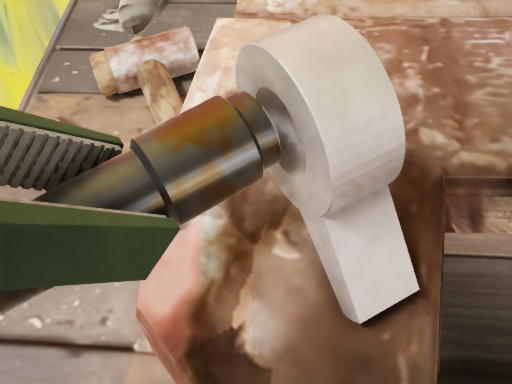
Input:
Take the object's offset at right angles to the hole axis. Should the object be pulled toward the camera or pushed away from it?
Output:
pulled
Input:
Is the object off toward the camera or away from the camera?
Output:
away from the camera
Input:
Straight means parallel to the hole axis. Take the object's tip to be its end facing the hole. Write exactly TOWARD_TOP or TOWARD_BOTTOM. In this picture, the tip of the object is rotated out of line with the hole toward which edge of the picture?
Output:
TOWARD_TOP
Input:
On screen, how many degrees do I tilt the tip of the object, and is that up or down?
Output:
4°, down
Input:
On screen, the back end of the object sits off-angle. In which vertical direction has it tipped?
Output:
Down
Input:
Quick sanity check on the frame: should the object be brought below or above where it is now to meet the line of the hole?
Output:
Below
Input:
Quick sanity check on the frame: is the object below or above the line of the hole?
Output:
Above
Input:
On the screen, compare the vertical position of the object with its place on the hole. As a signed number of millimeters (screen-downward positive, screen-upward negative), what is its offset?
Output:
-5 mm
